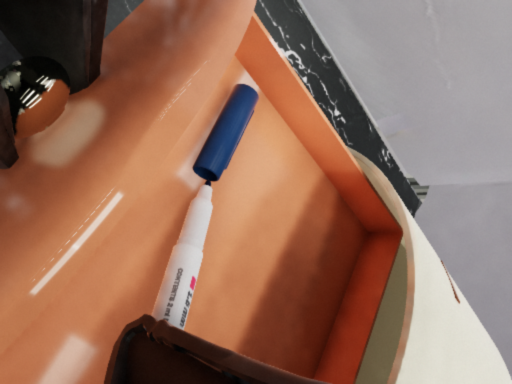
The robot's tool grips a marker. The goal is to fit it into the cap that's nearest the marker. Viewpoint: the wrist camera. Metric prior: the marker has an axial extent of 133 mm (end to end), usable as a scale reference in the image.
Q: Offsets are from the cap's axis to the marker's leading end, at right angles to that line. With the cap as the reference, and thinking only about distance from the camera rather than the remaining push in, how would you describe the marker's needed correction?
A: Further from the camera
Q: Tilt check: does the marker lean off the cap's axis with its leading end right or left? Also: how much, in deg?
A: 7.3 deg left
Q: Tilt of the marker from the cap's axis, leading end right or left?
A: Left
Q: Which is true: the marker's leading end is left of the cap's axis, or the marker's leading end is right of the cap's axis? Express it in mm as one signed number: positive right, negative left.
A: 2.2
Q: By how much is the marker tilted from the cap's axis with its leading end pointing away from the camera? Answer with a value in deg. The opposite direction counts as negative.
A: 21.1
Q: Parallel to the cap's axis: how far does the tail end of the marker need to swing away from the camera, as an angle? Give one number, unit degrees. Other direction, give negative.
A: 21.1
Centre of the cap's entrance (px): [205, 173]
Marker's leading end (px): [208, 180]
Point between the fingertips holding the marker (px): [190, 326]
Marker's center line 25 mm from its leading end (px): [193, 233]
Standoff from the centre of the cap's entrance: 2.6 mm
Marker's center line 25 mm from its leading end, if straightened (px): [179, 240]
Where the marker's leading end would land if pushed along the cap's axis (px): [211, 174]
